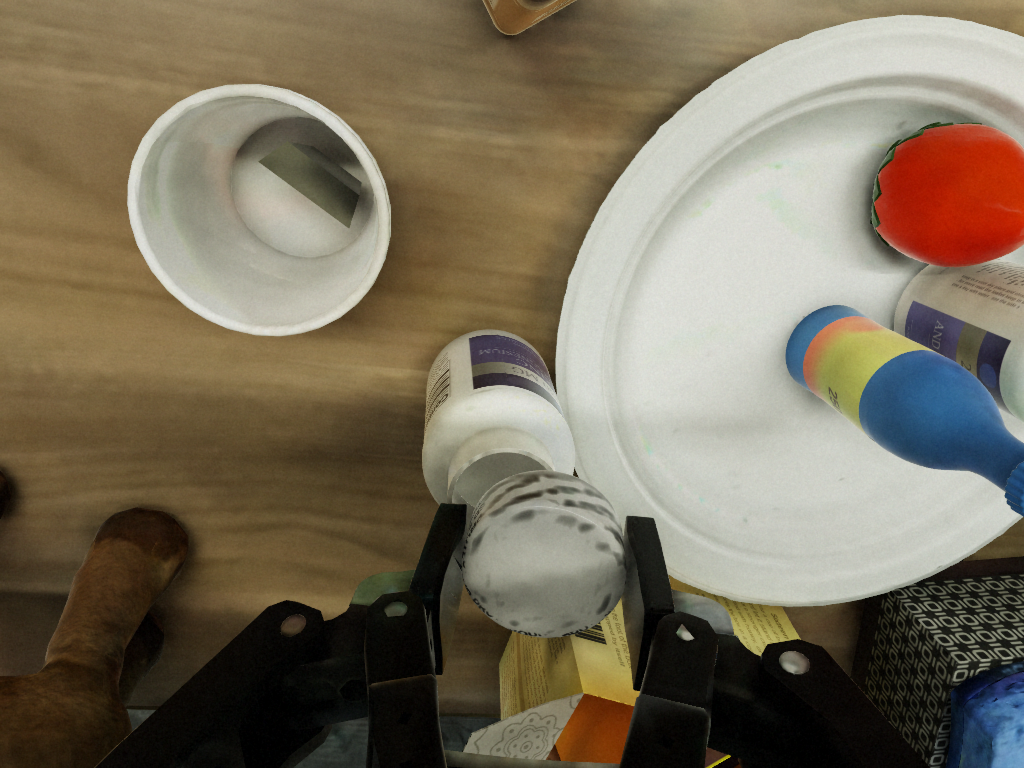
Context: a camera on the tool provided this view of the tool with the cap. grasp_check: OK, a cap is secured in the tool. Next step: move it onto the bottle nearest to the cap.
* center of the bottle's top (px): (504, 499)
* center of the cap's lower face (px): (545, 532)
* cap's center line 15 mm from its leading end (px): (542, 569)
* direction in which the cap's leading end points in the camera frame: [0.09, -0.38, 0.92]
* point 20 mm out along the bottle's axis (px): (511, 542)
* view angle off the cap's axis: 34.5°
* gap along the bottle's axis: 12 mm
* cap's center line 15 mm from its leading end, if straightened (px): (553, 568)
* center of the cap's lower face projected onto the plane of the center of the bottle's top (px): (539, 506)
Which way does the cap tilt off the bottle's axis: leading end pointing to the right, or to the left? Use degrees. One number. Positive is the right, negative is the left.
9.8
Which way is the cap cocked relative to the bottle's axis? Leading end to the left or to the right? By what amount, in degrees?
right, 9.8°
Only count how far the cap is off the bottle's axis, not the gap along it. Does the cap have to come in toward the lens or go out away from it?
in
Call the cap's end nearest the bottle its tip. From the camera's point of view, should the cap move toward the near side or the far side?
Toward the near side.
